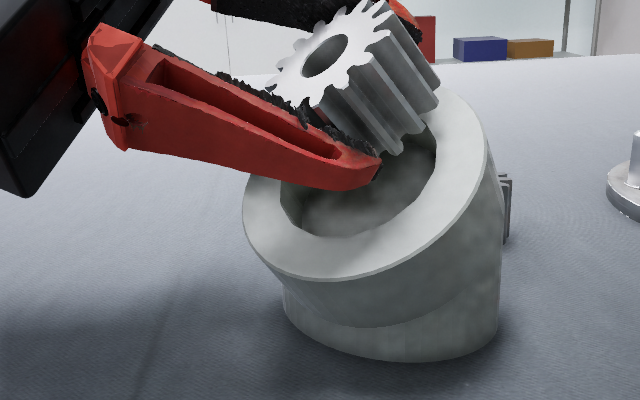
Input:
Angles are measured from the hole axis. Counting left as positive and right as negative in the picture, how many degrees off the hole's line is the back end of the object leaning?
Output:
11°

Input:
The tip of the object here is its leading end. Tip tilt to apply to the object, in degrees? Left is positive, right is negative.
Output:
+11°

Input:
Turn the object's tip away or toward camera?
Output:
away

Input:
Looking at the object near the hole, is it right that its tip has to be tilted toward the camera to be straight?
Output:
No

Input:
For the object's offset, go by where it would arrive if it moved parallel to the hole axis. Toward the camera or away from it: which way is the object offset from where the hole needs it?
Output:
Away

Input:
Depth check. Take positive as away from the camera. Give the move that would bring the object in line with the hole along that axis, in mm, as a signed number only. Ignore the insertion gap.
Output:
-8.4

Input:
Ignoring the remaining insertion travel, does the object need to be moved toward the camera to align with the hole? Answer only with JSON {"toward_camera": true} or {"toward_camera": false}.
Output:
{"toward_camera": true}

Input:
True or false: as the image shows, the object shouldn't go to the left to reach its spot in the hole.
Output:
False
